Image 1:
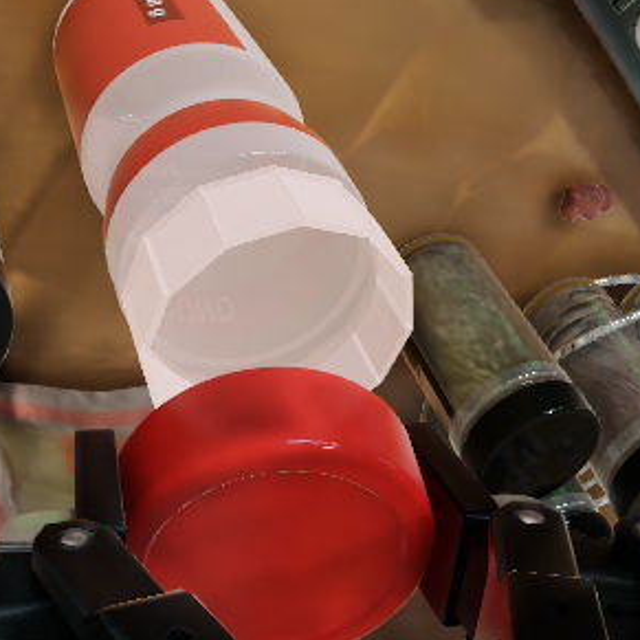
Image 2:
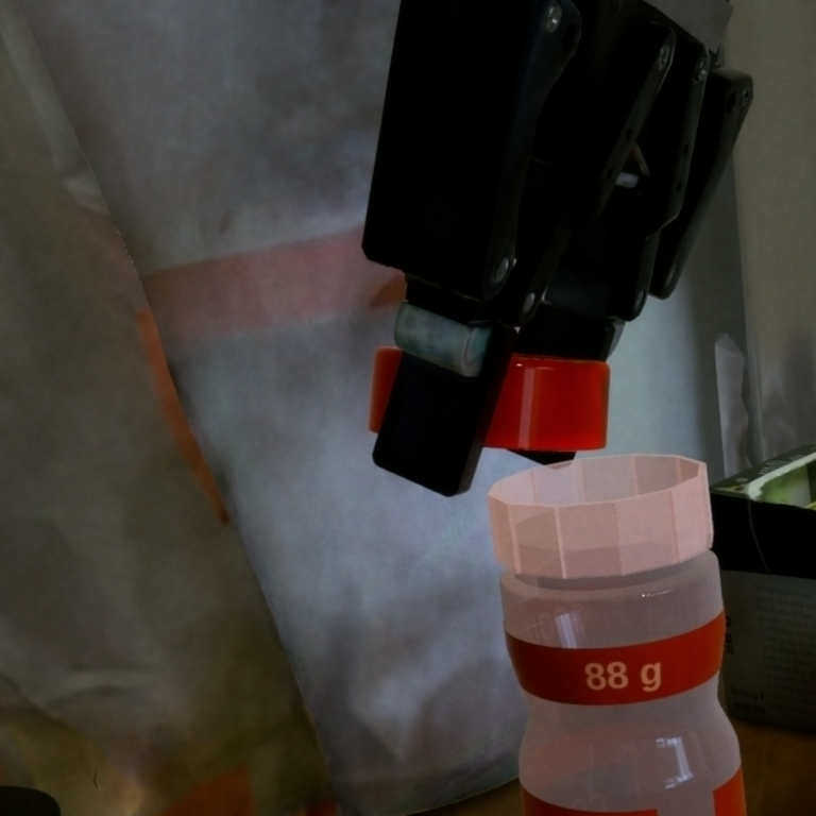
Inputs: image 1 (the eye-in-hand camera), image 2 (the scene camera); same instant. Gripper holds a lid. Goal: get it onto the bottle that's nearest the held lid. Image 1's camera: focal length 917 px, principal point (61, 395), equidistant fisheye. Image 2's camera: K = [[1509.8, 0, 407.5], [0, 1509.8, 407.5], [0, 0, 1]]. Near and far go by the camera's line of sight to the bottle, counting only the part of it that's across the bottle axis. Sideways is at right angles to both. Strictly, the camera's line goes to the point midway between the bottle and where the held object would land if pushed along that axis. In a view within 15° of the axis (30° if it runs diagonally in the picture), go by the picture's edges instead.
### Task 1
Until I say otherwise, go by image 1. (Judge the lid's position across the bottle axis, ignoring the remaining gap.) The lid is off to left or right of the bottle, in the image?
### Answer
Left

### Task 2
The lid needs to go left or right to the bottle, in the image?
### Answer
Right

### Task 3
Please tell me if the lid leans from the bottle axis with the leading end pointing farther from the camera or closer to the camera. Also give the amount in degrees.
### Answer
Farther, 11 deg

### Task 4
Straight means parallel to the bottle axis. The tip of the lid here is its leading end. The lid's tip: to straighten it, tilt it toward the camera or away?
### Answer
Toward, by 11°.

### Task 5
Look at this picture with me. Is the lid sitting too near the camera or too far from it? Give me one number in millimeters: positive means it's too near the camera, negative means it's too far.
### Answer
-23.3 mm

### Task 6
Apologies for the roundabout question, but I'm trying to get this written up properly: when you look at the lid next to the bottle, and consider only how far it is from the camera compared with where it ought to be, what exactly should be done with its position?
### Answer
Move it closer to the camera

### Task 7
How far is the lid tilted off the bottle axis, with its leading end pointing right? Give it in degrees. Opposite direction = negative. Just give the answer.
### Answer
+7

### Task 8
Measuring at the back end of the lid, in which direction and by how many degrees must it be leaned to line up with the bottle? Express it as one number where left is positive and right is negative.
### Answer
-7°
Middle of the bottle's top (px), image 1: (282, 341)
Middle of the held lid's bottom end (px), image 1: (263, 490)
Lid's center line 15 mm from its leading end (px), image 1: (273, 551)
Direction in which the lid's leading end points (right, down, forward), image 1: [0.05, -0.60, 0.80]
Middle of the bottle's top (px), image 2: (596, 478)
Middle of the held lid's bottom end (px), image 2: (486, 438)
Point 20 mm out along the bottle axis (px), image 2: (585, 389)
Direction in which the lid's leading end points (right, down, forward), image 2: [-0.07, 1.00, 0.05]
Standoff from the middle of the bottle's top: 9.5 mm
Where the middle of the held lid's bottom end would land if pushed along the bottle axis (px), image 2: (492, 479)
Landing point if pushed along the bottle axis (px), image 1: (249, 451)
